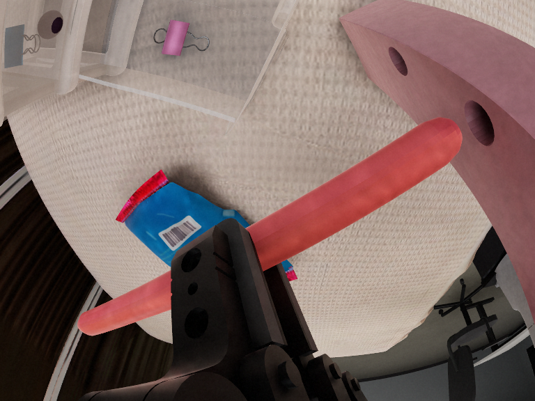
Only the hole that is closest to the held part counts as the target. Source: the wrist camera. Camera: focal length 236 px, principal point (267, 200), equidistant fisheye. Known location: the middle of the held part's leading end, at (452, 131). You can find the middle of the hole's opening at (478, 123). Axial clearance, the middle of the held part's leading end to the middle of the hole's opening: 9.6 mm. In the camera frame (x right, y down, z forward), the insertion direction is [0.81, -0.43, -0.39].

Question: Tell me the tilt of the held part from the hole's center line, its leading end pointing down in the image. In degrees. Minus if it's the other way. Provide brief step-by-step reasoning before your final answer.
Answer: Leading end at (452, 131)
50 mm back along its center line: (322, 210)
If it were straight, that would be at (320, 200)
The difference has a component of 9.5 px down in the image
At about 3.28 px/mm, that's 9.5 / 3.28 = 2.9 mm
Its rear end leans asin(2.9 / 50) = 3° that way, so its leading end points up in the image
Answer: -3
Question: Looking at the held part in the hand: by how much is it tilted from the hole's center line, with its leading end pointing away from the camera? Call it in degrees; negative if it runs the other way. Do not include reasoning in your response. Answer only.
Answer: 11
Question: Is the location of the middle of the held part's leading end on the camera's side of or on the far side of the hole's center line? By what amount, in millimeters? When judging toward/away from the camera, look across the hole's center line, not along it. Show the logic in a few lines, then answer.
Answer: Leading end at (452, 131), hole at (478, 123)
Gap along the axis ≈ 9.6 mm
Pushed straight in, it lands at (473, 120)
Its miss has a component of 3.6 px away from the camera
Scale that way ≈ 1.4 px/mm
Offset = 3.6 / 1.4 = 2.6 mm
Answer: 2.6 mm to the far side
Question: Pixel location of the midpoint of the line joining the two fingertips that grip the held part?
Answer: (235, 270)
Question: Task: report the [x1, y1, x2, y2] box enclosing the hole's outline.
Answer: [464, 100, 494, 146]
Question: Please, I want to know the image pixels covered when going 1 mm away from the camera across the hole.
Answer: 1.4
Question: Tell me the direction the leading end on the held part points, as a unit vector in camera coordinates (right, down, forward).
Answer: [0.85, -0.49, -0.20]
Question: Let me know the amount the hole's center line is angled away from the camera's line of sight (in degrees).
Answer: 59
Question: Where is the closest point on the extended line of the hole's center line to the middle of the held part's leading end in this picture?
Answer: (457, 135)
